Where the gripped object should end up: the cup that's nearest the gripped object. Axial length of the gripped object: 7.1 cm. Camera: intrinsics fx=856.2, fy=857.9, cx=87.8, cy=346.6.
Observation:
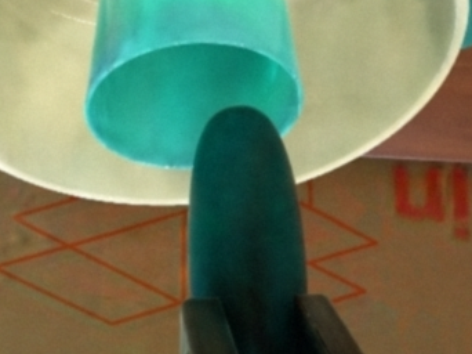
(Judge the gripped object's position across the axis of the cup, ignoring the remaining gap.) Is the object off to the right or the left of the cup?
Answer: It's off to the right.

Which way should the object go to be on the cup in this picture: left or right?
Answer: left
